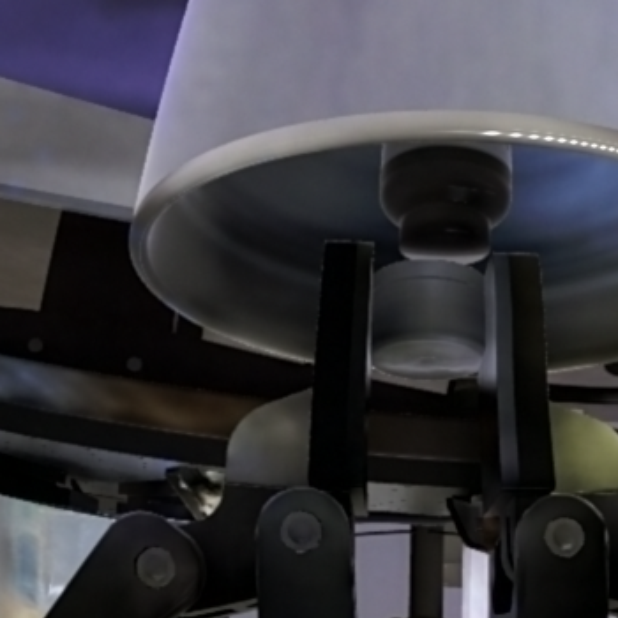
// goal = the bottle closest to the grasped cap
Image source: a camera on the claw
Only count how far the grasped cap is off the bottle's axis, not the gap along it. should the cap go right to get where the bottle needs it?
yes
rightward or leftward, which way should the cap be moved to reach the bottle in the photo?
rightward
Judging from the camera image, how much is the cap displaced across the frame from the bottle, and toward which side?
2.7 mm toward the left
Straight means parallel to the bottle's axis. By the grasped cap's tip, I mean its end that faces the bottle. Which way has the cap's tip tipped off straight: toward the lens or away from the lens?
Away from the lens, by 6.7°.
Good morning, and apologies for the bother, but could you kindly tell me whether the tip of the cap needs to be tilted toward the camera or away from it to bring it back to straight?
Toward
